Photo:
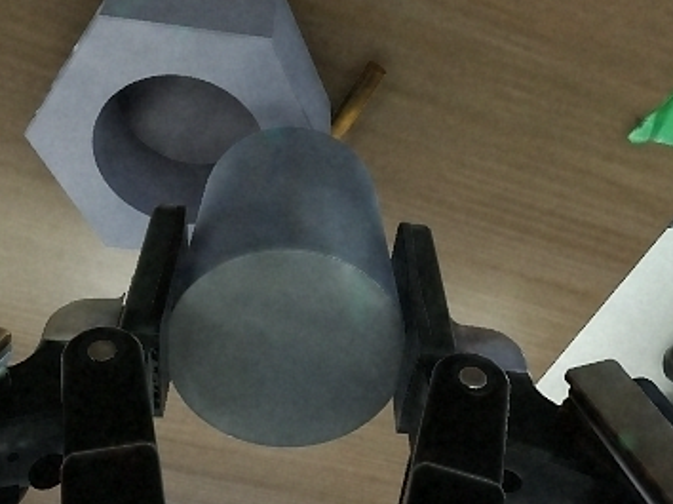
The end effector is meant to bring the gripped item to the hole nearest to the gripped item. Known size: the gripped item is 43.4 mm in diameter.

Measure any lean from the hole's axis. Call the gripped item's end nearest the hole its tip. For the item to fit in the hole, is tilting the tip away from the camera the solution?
No

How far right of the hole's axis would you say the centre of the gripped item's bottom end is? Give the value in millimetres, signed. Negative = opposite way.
30.4

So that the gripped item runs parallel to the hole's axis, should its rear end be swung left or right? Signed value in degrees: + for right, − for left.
1

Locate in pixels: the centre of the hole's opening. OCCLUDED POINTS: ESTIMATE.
(180, 154)

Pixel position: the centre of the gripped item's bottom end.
(290, 208)

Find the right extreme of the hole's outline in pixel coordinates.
(266, 168)

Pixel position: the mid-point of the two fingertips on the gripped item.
(290, 247)

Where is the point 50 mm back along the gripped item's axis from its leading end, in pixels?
(286, 319)

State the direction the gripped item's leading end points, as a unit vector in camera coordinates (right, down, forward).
[0.00, -0.47, 0.88]

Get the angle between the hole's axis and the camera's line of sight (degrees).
34°

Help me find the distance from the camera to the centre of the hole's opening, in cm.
20.9 cm

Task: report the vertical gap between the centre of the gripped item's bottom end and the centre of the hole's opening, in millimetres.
22.2 mm

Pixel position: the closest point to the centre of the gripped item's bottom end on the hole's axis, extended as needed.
(168, 202)

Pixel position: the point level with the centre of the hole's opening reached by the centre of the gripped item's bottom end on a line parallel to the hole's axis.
(292, 160)
